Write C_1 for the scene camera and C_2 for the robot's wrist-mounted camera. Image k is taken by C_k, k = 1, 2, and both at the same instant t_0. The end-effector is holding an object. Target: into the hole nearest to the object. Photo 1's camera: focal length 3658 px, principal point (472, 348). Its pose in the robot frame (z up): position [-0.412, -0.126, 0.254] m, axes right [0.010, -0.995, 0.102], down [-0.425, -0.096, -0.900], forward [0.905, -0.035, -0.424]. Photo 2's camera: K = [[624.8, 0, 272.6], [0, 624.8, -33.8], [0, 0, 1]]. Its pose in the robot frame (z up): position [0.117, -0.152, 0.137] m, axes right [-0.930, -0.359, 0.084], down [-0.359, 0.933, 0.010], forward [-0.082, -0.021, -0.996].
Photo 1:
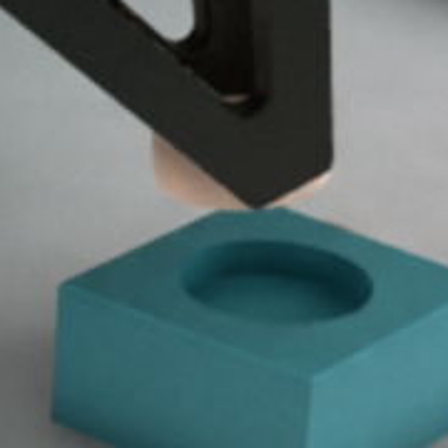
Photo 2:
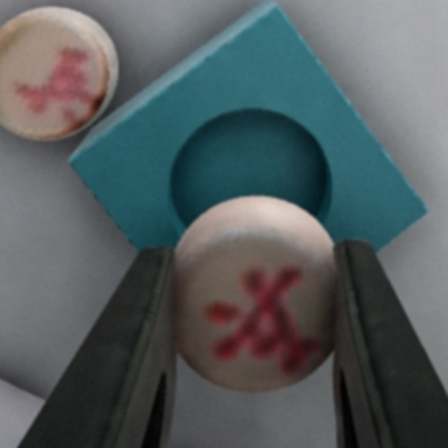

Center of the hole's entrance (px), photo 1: (275, 280)
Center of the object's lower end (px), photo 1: (242, 183)
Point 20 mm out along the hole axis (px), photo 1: (286, 159)
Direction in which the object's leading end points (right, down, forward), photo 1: [0.01, 0.92, 0.39]
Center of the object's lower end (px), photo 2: (256, 271)
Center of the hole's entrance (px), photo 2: (250, 190)
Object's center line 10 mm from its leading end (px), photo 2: (254, 313)
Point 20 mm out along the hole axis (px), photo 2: (257, 239)
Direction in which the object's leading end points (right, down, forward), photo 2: [-0.01, -0.10, 0.99]
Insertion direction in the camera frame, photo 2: [-0.08, -0.01, 1.00]
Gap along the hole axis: 17 mm
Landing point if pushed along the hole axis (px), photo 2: (251, 226)
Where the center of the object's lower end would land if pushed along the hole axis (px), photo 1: (234, 283)

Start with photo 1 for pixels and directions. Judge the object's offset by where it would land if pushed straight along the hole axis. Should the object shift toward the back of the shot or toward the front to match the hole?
Toward the back

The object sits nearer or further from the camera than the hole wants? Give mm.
Nearer, 2 mm.

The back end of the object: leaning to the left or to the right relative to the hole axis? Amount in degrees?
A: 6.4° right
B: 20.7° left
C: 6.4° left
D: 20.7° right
C

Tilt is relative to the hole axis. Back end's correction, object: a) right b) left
a

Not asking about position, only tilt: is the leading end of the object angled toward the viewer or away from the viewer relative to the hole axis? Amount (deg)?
Toward, 2.5°
